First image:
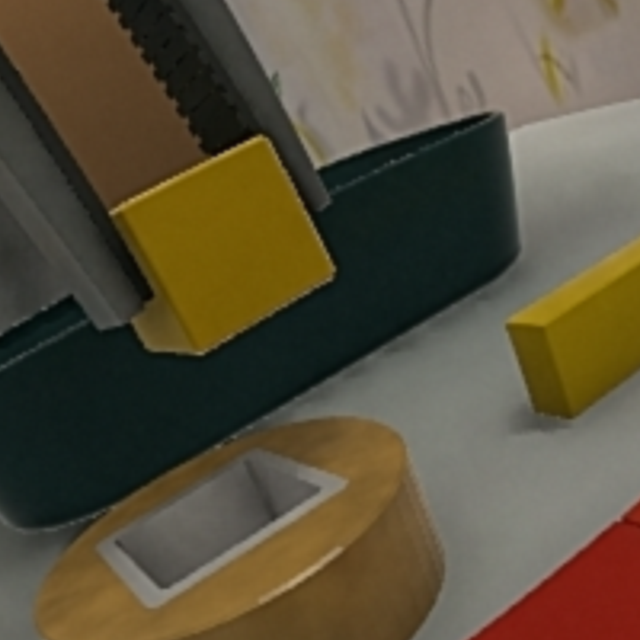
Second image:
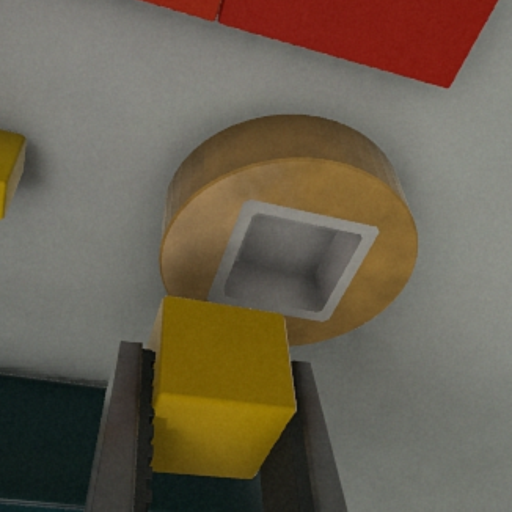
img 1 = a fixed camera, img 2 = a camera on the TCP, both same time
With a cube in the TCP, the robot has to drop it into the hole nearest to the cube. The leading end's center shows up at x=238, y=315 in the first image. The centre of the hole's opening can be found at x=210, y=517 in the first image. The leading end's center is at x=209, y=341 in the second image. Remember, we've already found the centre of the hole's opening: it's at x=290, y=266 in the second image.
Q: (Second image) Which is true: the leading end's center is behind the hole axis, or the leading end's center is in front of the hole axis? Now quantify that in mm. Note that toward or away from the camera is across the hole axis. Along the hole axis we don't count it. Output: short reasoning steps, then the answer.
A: The second image: leading end at x=209, y=341, hole at x=290, y=266
The first image: leading end at x=238, y=315, hole at x=210, y=517
Let g be the gap along the axis, d the offset away from the second image's camera, and s the offset to the right in the second image
s ≈ -22.4 mm
In the second image it looks 15.5 mm out along the axis: 0.7 g + 0.71 d + 0.06 s = 15.5
In the first image it looks 29.4 mm out along the axis: 0.93 g + 0.31 d - 0.19 s = 29.4
Solving: g = 28.5 mm, d = -4.4 mm
=> 4.4 mm in front
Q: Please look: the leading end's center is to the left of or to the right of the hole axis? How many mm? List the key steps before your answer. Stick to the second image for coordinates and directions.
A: Leading end at x=209, y=341, hole at x=290, y=266
Gap along the axis ≈ 28.3 mm
Pushed straight in, it lands at x=209, y=261
Its miss has a component of 79.9 px to the left
Scale that way ≈ 3.57 px/mm
Offset = 79.9 / 3.57 = 22.4 mm
=> 22.4 mm left
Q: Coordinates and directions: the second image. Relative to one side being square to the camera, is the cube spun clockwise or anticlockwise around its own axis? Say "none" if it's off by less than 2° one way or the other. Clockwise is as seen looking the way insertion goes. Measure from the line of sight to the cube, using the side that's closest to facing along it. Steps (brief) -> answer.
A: Across its leading end, its midline runs from x=149, y=333 to x=265, y=349
Square to the camera, that would run from x=148, y=343 to x=268, y=339
So it's rolled about 16° clockwise
=> Clockwise
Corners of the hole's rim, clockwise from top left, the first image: x=112, y=541, x=247, y=458, x=325, y=488, x=162, y=592
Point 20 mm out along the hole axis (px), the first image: x=159, y=420
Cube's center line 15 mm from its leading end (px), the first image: x=198, y=241
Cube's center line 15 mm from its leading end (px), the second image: x=210, y=394
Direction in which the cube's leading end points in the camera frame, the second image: [-0.09, -0.66, 0.74]
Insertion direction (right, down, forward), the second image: [-0.07, -0.65, 0.75]
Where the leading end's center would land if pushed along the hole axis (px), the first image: x=302, y=451
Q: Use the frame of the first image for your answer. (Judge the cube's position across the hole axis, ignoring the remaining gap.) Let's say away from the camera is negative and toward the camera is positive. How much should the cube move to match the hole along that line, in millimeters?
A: +10.0 mm
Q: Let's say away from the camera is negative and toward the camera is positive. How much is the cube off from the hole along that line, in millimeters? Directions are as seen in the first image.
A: -10.0 mm
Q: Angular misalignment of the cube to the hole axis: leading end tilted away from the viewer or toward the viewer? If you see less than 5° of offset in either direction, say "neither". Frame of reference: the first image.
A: neither
